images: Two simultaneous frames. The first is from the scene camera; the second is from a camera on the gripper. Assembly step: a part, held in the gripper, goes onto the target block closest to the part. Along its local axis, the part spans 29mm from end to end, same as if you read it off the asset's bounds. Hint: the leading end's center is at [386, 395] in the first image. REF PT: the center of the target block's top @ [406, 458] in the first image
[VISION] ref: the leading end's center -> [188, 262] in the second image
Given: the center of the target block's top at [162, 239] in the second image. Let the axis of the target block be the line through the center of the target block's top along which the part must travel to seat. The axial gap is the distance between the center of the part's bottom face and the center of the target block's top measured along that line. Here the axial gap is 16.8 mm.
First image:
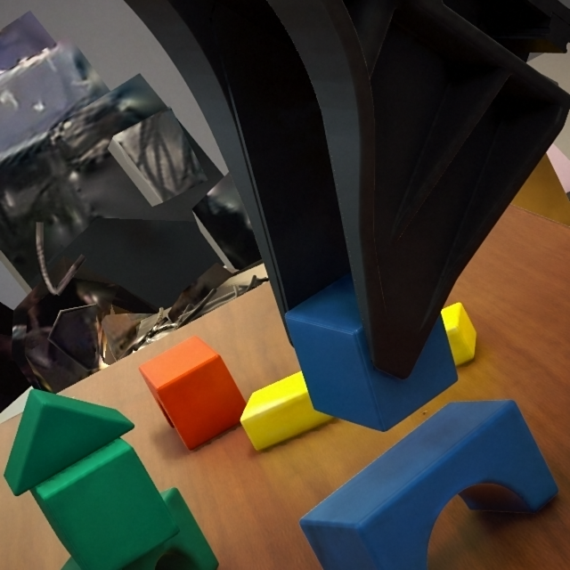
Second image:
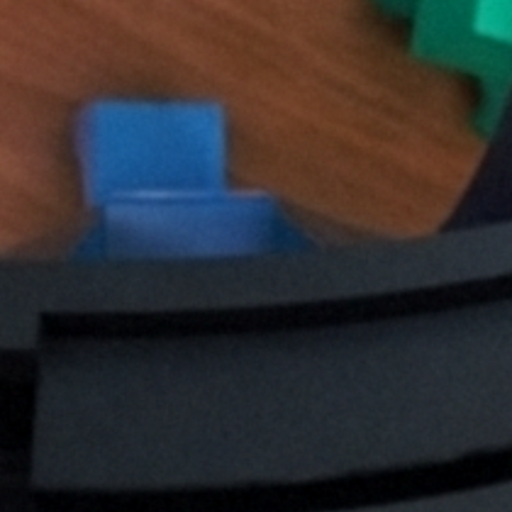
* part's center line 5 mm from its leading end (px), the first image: [381, 379]
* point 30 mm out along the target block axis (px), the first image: [355, 359]
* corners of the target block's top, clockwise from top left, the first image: [294, 520], [449, 399], [516, 397], [357, 525]
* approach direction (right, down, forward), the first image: [0.45, 0.87, 0.19]
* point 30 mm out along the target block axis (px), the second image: [203, 246]
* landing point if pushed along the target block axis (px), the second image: [166, 256]
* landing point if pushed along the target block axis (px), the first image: [414, 450]

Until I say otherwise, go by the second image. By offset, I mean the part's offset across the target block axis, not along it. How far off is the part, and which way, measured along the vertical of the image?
3.8 mm toward the bottom

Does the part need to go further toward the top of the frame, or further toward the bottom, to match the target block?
Further toward the top

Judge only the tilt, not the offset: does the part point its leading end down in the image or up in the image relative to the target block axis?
up

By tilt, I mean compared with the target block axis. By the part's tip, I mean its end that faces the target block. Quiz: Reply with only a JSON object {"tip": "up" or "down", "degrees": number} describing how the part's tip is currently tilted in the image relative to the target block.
{"tip": "up", "degrees": 2}

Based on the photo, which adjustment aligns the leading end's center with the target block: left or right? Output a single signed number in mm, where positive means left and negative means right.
0.8

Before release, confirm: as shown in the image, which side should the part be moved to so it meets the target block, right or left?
Left

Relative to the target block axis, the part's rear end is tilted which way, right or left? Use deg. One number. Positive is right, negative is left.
-15

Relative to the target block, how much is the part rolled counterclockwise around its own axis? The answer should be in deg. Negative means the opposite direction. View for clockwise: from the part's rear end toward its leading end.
0

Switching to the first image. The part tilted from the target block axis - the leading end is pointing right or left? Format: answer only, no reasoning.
left

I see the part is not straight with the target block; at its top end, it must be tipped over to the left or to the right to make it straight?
It must be tipped to the left.

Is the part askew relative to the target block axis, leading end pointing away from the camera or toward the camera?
away
